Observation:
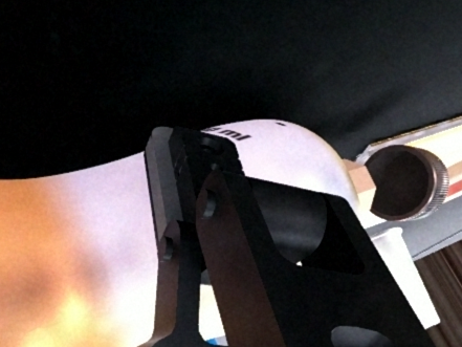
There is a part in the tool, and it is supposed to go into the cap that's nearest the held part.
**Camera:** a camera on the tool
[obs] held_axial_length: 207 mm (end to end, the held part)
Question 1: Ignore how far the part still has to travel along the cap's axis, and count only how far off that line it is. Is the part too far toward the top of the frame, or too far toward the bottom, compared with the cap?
Too far toward the bottom

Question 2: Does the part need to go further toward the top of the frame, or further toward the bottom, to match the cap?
Further toward the top

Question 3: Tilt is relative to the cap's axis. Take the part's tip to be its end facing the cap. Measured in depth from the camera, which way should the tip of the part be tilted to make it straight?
Away from the camera

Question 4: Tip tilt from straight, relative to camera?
4° toward the camera.

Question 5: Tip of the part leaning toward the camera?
Yes

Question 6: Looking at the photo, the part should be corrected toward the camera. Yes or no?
Yes

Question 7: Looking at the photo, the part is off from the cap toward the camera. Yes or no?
No

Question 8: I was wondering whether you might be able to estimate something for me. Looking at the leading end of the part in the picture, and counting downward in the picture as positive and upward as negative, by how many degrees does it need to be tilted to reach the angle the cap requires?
+12°

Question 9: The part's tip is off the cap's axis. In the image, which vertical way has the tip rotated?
Up

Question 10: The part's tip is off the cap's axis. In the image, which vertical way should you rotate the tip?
Down
